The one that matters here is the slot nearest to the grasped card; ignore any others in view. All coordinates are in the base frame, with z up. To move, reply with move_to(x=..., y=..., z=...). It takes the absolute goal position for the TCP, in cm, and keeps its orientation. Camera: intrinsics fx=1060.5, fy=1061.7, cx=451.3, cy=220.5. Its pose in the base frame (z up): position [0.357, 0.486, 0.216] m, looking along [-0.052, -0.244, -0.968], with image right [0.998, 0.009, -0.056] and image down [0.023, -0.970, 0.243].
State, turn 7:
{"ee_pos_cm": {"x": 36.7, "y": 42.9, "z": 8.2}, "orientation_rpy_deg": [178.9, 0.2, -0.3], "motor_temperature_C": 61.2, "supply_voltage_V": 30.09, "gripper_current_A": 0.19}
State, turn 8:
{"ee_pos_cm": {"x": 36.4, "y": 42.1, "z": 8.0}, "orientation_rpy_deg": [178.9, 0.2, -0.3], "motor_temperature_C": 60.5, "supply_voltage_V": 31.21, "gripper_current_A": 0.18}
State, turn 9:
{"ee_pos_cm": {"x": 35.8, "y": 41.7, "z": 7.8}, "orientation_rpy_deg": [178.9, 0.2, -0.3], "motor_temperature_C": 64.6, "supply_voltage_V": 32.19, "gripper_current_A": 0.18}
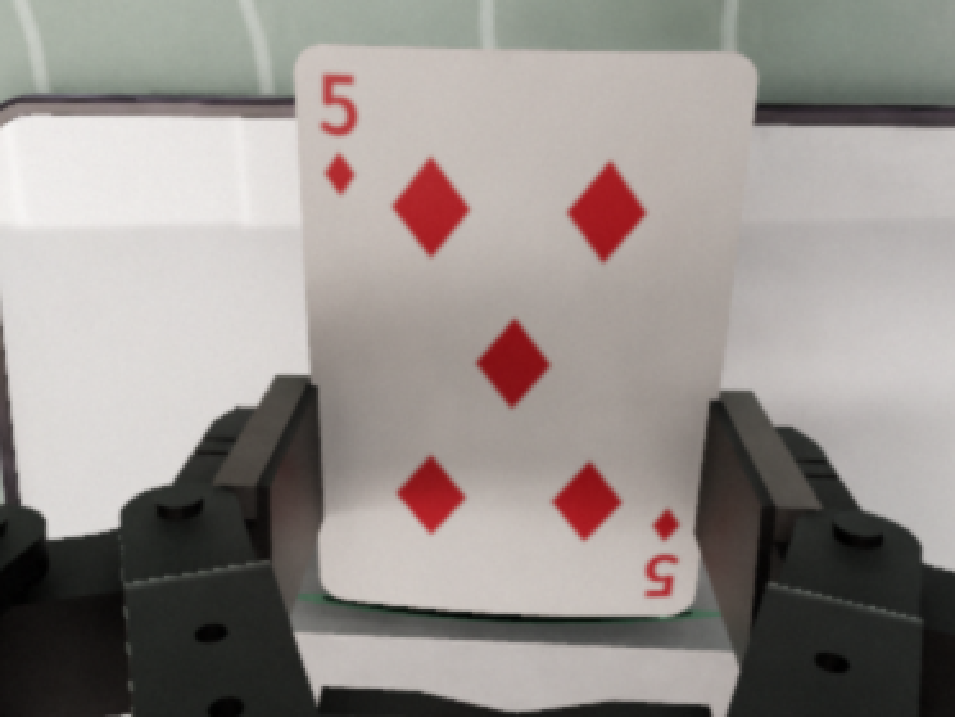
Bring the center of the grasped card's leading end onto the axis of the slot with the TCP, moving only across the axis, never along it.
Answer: move_to(x=35.8, y=41.7, z=7.2)
